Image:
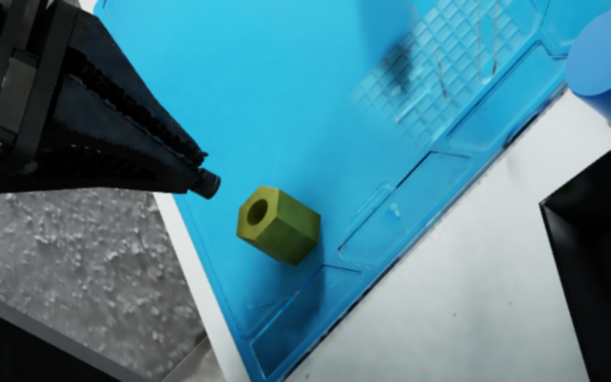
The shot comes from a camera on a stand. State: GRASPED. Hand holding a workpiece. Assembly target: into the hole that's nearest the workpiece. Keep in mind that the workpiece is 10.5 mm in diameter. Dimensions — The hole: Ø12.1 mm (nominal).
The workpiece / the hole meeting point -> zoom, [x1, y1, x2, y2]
[180, 120, 310, 250]
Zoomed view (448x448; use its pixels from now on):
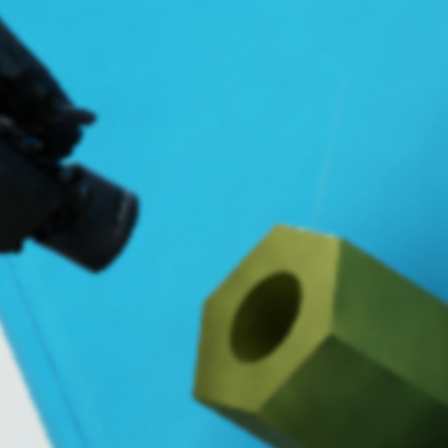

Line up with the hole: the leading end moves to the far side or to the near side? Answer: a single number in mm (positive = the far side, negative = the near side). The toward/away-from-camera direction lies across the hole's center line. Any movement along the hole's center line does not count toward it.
5

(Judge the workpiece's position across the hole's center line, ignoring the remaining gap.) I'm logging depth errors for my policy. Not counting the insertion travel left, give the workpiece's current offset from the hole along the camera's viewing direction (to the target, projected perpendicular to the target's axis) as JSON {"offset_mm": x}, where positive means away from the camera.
{"offset_mm": -5}

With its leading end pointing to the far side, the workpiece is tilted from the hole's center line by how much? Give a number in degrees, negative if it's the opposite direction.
-10.1
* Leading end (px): (113, 233)
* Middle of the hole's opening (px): (265, 317)
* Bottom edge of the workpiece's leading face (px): (91, 273)
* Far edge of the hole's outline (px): (241, 302)
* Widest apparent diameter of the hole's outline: 102 px
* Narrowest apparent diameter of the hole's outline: 57 px
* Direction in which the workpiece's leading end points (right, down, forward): [0.80, 0.44, 0.42]
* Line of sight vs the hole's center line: 56.0°
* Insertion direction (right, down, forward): [0.69, 0.44, 0.57]
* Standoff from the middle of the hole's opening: 28 mm
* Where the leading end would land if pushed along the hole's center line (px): (282, 338)
